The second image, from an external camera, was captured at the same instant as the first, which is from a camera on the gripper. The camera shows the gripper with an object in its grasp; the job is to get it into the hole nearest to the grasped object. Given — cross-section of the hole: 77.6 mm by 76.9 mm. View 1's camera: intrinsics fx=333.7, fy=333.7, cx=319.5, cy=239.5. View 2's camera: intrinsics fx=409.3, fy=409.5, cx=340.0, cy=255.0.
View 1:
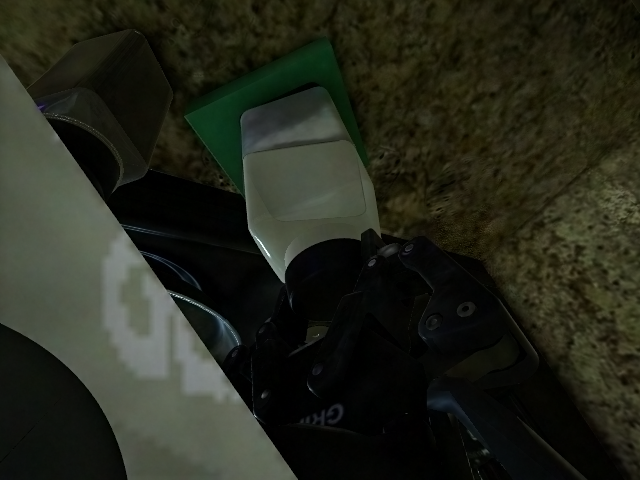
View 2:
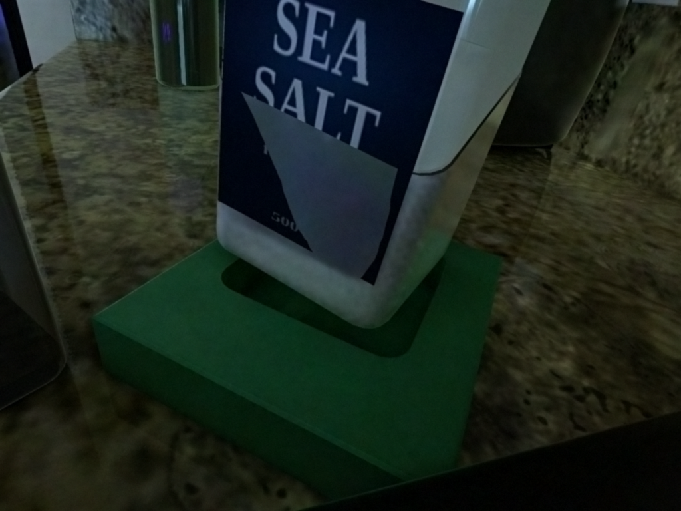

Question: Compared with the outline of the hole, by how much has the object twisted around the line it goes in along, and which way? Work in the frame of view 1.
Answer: Clockwise, 7°.
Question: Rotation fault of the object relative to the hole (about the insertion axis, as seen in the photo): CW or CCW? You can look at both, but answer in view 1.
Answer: CW
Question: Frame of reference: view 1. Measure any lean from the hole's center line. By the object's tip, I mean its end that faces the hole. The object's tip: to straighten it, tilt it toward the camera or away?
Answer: Away, by 3°.
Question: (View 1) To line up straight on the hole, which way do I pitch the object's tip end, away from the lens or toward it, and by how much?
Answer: Away from the lens, 3°
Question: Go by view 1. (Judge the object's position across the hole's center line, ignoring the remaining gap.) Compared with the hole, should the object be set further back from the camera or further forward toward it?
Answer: Further back
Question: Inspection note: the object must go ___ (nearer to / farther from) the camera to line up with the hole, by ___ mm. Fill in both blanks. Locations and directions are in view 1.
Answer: Farther from, 4.6 mm
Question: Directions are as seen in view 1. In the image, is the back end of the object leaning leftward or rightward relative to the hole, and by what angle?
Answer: Rightward, 2°
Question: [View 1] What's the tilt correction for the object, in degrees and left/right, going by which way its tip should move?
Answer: 2° right
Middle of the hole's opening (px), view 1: (293,137)
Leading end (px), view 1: (293,136)
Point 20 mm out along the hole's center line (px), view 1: (296,148)
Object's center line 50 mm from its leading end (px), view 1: (303,170)
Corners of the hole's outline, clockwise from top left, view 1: (232,117), (318,77), (346,153), (274,184)
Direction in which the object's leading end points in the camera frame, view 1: [-0.20, -0.73, 0.65]
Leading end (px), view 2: (337,249)
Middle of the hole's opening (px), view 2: (343,268)
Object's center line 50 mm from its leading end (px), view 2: (365,131)
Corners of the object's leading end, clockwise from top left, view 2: (208,243), (316,192), (445,253), (372,340)
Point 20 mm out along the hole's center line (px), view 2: (350,227)
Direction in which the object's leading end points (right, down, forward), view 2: [-0.20, 0.82, 0.54]
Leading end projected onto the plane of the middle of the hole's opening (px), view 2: (335,263)
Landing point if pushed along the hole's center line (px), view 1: (292,132)
